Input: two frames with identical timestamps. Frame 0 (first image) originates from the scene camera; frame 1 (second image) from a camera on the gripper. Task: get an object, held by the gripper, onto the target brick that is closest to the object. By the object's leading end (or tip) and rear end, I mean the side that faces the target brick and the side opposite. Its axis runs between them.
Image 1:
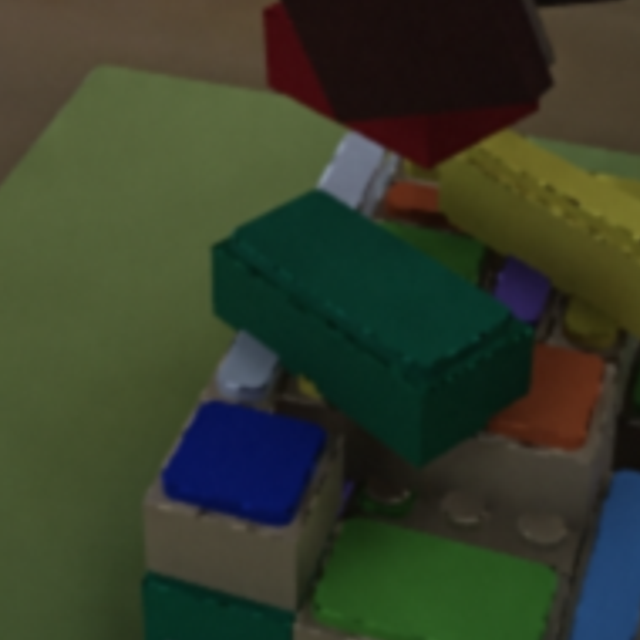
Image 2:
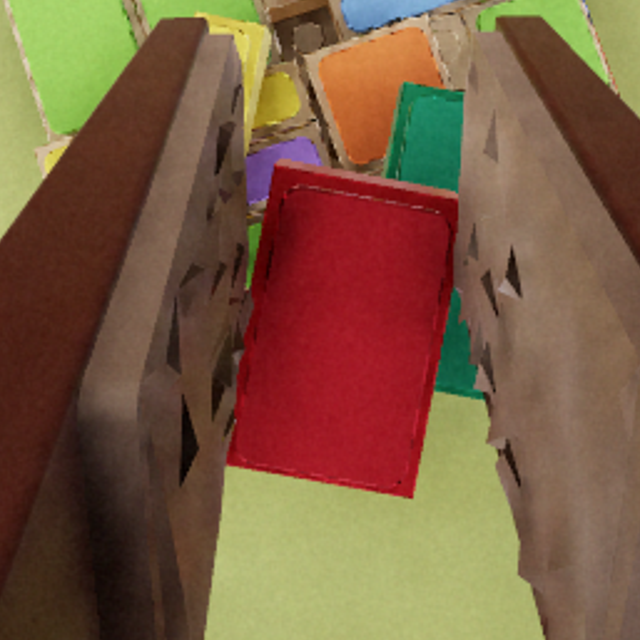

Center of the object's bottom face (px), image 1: [399, 98]
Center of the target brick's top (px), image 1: [366, 270]
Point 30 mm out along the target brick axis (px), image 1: [373, 18]
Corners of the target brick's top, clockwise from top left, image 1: [223, 231], [318, 183], [522, 312], [422, 371]
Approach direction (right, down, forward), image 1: [0.07, 0.85, 0.52]
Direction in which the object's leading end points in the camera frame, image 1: [0.12, 0.86, 0.49]
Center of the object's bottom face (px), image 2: [341, 305]
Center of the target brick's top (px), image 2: [451, 241]
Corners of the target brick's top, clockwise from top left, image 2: [412, 90], [540, 115], [490, 396], [359, 371]
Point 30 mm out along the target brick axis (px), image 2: [502, 280]
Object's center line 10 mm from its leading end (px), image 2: [343, 333]
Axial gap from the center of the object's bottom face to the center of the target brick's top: 14 mm
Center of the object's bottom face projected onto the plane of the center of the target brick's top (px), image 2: [341, 283]
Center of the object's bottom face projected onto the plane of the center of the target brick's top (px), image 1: [395, 204]
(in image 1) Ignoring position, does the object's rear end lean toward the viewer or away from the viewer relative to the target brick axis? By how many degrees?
1° away
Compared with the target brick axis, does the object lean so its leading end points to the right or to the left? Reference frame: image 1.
Right
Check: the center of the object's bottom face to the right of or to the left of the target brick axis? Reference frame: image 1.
Right
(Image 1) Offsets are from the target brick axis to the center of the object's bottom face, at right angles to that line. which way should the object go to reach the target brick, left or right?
left
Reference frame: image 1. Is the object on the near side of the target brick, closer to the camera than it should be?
No
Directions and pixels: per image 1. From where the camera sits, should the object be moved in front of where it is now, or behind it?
in front
